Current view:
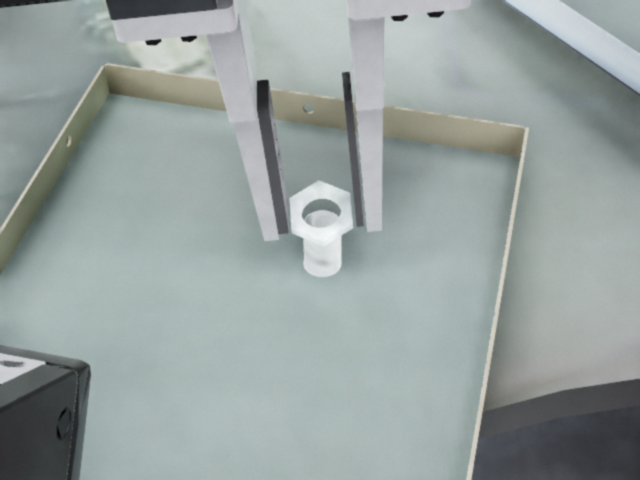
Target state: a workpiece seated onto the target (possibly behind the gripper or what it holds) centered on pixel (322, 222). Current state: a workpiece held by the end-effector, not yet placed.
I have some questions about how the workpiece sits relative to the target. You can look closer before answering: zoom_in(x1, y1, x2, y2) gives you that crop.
zoom_in(270, 170, 370, 270)
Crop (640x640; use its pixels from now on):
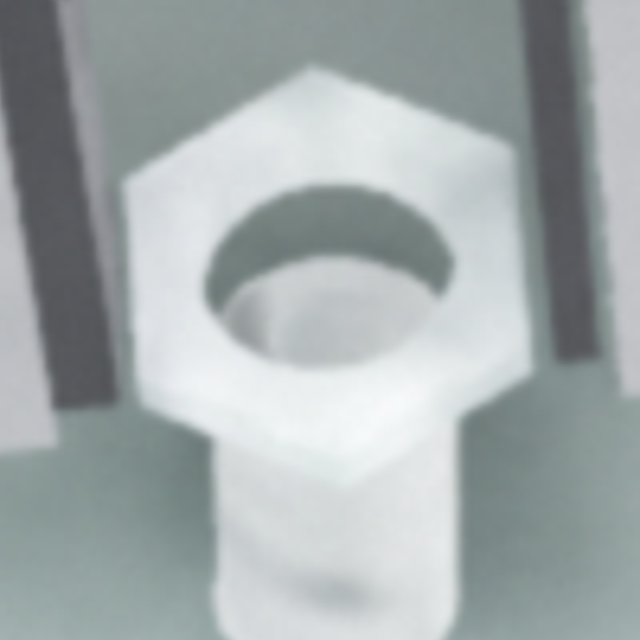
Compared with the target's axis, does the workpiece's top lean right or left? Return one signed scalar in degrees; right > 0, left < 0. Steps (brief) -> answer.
Bottom at (330, 295)
10 mm back along its center line: (315, 182)
If it were straight, that would be at (328, 132)
The difference has a component of 14.0 px left
At about 23.31 px/mm, that's 14.0 / 23.31 = 0.6 mm
Its top leans asin(0.6 / 10) = 3° that way, so its bottom points right
=> -3
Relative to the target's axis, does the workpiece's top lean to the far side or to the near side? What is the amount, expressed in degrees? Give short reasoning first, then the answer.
Bottom at (330, 295)
10 mm back along its center line: (315, 182)
If it were straight, that would be at (328, 132)
The difference has a component of 43.7 px to the near side
At about 16.34 px/mm, that's 43.7 / 16.34 = 2.7 mm
Its top leans asin(2.7 / 10) = 16° that way, so its bottom points to the far side
=> 16° to the near side
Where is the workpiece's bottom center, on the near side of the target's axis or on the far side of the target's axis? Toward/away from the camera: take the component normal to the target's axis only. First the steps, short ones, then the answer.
Bottom at (330, 295), target at (333, 334)
Gap along the axis ≈ 3.2 mm
Pushed straight on, it lands at (331, 345)
Its miss has a component of 10.1 px to the near side
Scale that way ≈ 16.18 px/mm
Offset = 10.1 / 16.18 = 0.6 mm
=> Near side
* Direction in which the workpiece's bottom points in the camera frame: [0.07, 0.46, 0.88]
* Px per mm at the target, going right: 22.5
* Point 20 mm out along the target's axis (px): (329, 6)
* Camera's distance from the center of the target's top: 30.9 cm
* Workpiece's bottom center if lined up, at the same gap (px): (332, 285)
